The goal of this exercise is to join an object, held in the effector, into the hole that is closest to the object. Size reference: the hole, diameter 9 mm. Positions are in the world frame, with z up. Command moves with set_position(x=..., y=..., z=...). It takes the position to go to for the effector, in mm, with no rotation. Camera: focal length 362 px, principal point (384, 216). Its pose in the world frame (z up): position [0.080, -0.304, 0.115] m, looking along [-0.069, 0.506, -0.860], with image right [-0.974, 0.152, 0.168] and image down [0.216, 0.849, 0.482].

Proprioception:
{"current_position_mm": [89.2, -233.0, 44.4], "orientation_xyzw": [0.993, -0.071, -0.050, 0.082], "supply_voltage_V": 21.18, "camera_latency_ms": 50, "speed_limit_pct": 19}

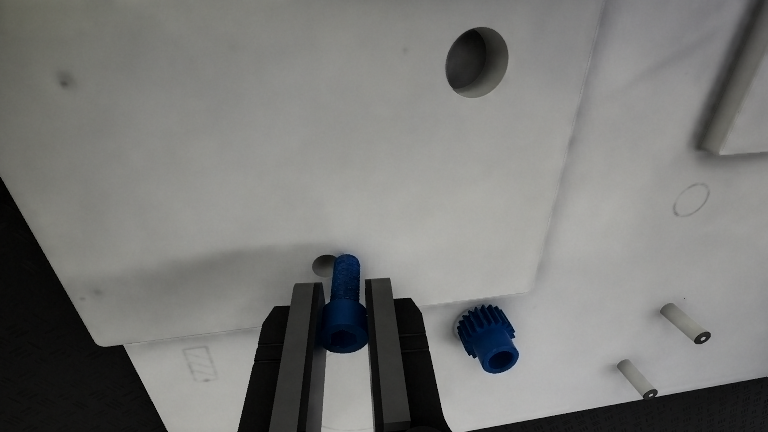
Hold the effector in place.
set_position(x=89.2, y=-233.0, z=44.4)
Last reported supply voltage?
21.18 V
